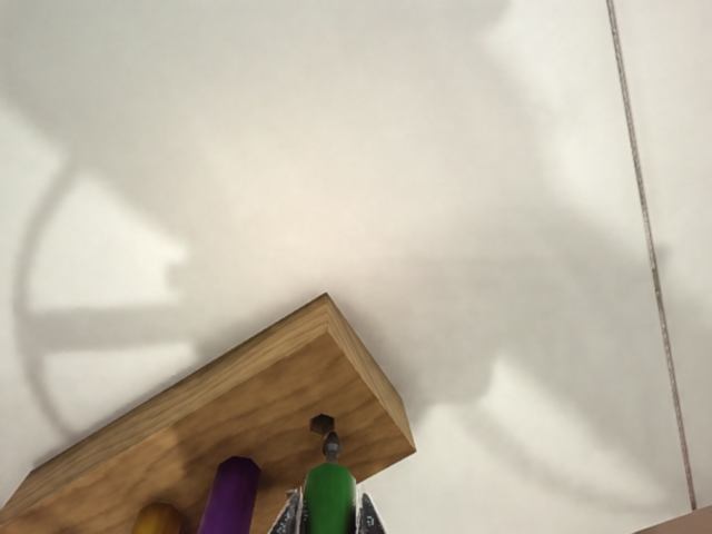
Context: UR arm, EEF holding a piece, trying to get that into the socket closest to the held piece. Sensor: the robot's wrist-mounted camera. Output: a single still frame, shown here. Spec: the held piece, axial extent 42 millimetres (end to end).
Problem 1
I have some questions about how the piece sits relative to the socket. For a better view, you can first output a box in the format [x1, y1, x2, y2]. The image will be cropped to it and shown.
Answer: [260, 364, 430, 534]
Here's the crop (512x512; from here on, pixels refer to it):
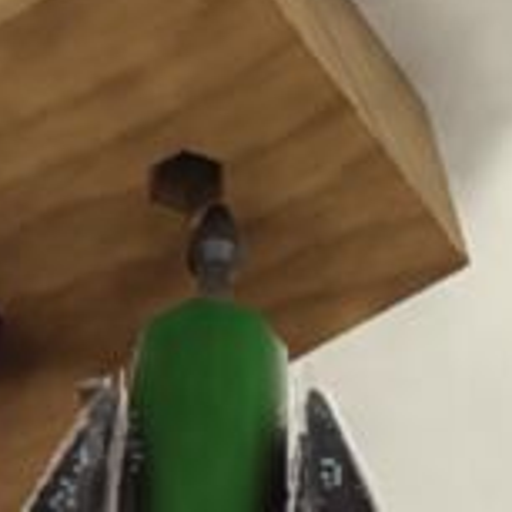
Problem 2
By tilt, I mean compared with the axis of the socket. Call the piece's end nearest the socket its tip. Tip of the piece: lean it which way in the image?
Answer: Left
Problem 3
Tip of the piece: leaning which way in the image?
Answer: Right
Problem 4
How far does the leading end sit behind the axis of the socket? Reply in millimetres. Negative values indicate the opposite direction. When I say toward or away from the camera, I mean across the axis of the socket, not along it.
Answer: 1.7
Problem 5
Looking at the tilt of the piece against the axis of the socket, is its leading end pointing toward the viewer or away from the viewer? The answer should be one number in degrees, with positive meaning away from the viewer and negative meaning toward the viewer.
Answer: -1.0
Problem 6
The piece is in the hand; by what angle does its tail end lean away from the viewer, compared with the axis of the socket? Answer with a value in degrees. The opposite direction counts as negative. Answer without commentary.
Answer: 1.0
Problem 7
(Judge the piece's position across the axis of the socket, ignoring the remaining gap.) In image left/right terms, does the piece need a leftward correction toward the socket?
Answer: Yes
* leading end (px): [218, 209]
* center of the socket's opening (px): [186, 184]
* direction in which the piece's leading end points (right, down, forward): [0.00, -0.36, 0.93]
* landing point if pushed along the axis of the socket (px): [218, 199]
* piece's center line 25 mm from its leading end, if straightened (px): [230, 453]
